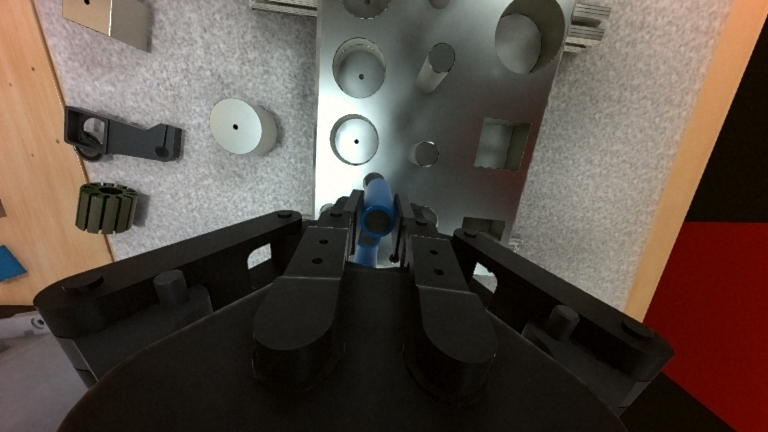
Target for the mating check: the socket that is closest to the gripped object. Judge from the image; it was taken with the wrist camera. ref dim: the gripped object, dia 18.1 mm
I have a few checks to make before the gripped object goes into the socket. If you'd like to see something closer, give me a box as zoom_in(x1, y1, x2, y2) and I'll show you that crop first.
zoom_in(330, 140, 430, 240)
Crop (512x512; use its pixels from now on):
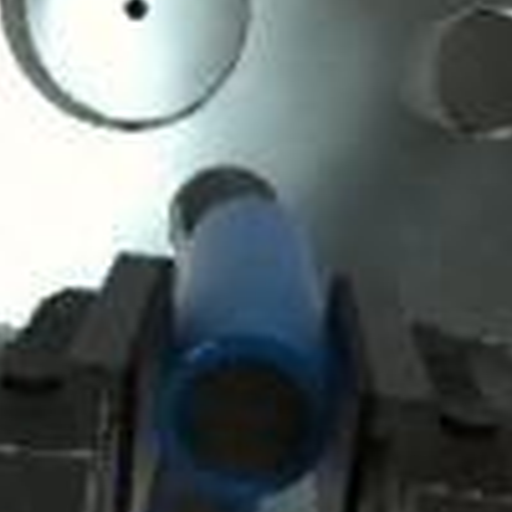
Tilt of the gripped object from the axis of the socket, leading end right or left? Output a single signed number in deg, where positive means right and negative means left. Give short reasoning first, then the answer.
Leading end at [250, 254]
50 mm back along its center line: [246, 372]
If it were straight, that would be at [241, 327]
The difference has a component of 4.5 px right
At about 9.18 px/mm, that's 4.5 / 9.18 = 0.5 mm
Its back end leans asin(0.5 / 50) = 1° that way, so its leading end points left
Final answer: -1
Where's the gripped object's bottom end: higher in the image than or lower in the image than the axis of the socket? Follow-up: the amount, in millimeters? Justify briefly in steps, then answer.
Leading end at [250, 254], socket at [226, 224]
Gap along the axis ≈ 18.7 mm
Pushed straight in, it lands at [252, 236]
Its miss has a component of 12.2 px down in the image
Scale that way ≈ 6.07 px/mm
Offset = 12.2 / 6.07 = 2.0 mm
Final answer: lower, 2.0 mm
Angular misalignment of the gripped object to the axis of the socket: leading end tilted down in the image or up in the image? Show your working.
Leading end at [250, 254]
50 mm back along its center line: [246, 372]
If it were straight, that would be at [241, 327]
The difference has a component of 45.1 px down in the image
At about 8.92 px/mm, that's 45.1 / 8.92 = 5.1 mm
Its back end leans asin(5.1 / 50) = 6° that way, so its leading end points up in the image
Final answer: up
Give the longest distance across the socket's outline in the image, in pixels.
114 px
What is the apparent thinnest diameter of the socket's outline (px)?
110 px
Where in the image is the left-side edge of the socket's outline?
[169, 224]
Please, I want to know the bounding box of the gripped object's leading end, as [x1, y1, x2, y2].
[189, 195, 310, 312]
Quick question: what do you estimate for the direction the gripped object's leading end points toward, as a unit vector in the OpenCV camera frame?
[-0.01, -0.36, 0.93]
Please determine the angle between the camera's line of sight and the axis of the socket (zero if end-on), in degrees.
8°
